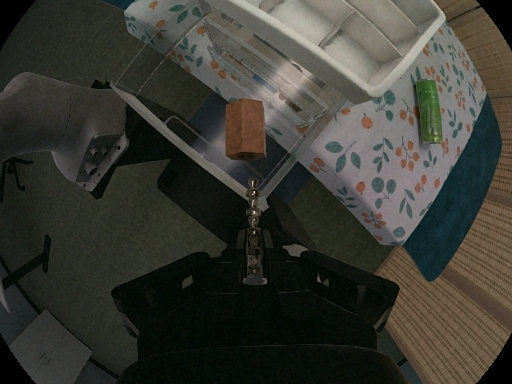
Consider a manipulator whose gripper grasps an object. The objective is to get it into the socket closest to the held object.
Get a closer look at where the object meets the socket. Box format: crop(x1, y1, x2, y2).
crop(200, 140, 320, 260)
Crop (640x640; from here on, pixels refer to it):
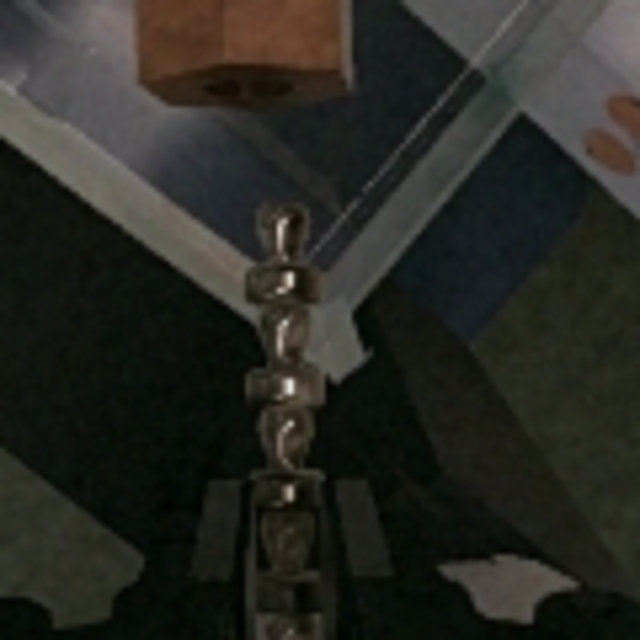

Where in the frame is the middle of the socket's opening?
[248, 89]

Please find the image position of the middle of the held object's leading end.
[282, 205]

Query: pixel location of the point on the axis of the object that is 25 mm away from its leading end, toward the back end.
[285, 367]

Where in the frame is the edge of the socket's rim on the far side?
[249, 98]

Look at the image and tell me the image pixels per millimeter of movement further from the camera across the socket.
1.4

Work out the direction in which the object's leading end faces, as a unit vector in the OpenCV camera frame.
[-0.02, -0.99, 0.15]

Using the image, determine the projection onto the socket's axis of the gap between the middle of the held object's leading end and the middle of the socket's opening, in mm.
19

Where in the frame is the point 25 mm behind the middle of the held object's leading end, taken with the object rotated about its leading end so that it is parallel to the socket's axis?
[287, 367]

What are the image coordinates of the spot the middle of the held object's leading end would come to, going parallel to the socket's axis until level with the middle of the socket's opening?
[279, 83]

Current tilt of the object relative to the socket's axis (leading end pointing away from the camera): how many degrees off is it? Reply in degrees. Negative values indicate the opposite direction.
6

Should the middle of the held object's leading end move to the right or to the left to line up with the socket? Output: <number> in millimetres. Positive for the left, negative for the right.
5

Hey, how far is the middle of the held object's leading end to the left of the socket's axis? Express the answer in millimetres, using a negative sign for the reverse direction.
-5

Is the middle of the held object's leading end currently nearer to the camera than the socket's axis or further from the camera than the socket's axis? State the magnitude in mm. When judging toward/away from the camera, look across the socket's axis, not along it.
Hard to tell from this view: somewhere between 16 mm nearer and 0 mm. A closer look or another angle would help.

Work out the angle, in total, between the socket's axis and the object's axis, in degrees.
6
